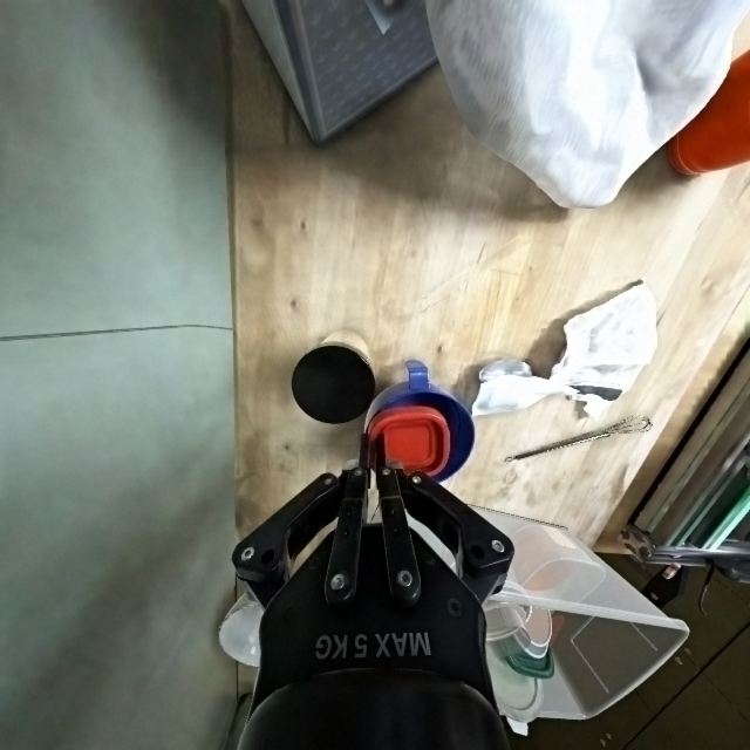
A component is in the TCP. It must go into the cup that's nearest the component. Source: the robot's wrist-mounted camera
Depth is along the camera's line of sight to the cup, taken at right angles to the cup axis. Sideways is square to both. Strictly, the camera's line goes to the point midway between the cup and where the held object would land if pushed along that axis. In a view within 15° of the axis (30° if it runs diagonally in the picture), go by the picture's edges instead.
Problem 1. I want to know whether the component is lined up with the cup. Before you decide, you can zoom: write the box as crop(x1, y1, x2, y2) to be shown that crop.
crop(290, 310, 580, 600)
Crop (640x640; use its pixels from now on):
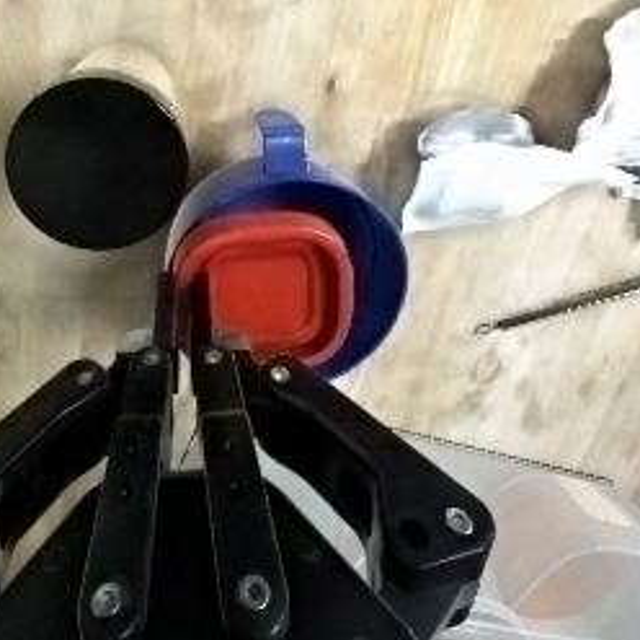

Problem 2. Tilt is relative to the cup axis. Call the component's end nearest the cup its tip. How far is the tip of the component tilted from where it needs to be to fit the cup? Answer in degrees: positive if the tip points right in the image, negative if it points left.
+3.5°

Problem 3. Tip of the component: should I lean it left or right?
Left.

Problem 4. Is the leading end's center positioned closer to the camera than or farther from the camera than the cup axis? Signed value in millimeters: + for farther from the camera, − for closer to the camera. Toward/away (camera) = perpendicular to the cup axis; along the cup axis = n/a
-16.2

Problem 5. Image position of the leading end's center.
(256, 292)

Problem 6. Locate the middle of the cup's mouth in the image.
(287, 293)

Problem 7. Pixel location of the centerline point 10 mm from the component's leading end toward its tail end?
(260, 309)

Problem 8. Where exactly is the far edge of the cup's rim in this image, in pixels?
(321, 382)

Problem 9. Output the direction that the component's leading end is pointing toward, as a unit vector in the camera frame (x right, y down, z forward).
[-0.02, -0.34, 0.94]

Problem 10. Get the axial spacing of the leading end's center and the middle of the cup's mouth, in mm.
14.2 mm

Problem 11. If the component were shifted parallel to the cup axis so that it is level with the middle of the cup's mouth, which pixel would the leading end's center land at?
(250, 272)
